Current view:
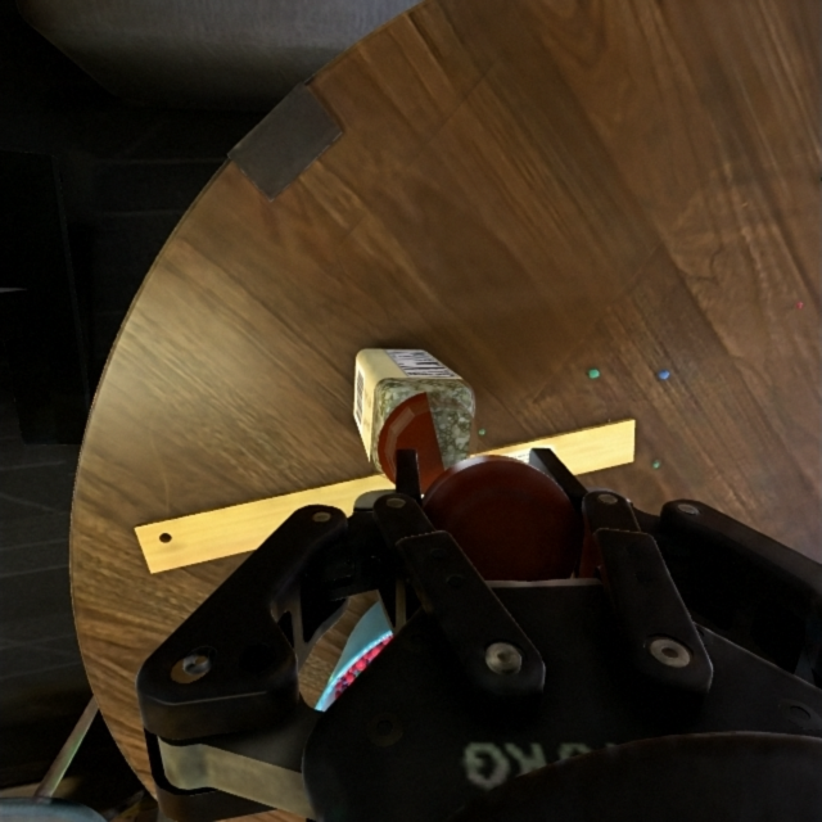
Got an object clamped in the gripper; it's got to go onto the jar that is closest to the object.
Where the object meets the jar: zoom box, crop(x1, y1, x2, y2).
crop(230, 360, 540, 670)
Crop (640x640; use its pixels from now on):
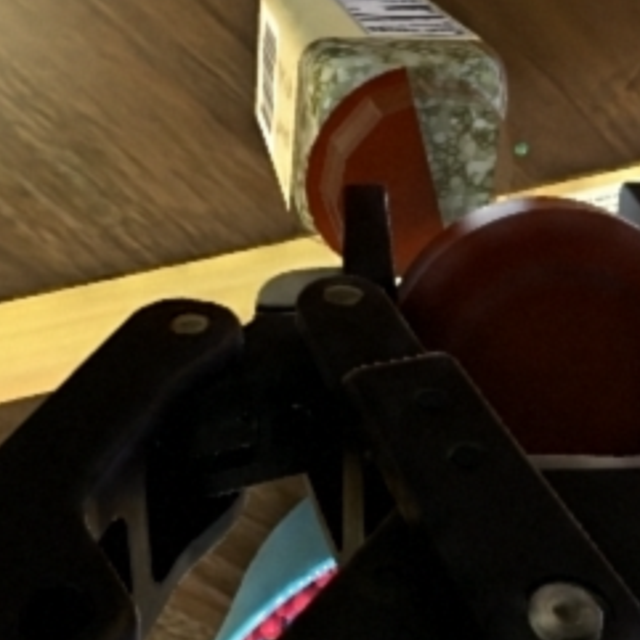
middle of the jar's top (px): (435, 193)
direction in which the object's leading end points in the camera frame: [-0.04, -0.06, 1.00]
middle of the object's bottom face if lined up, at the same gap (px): (524, 312)
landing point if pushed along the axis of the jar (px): (447, 225)
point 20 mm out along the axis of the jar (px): (471, 240)
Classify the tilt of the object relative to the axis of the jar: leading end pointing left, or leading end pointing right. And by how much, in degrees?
10° right
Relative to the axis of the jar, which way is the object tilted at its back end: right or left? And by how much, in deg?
10° left
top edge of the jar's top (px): (438, 90)
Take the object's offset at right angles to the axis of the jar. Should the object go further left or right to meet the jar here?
left
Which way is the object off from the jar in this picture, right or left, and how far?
Right, 2.4 mm
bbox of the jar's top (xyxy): [330, 91, 536, 288]
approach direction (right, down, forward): [-0.22, -0.30, 0.93]
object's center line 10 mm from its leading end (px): (553, 374)
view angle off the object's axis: 21°
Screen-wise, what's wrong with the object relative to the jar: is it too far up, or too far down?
It's too far down on the screen.
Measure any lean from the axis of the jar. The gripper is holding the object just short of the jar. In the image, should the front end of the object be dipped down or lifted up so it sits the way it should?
up
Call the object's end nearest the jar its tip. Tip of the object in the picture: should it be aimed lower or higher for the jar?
higher
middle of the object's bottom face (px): (537, 351)
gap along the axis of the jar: 43.4 mm
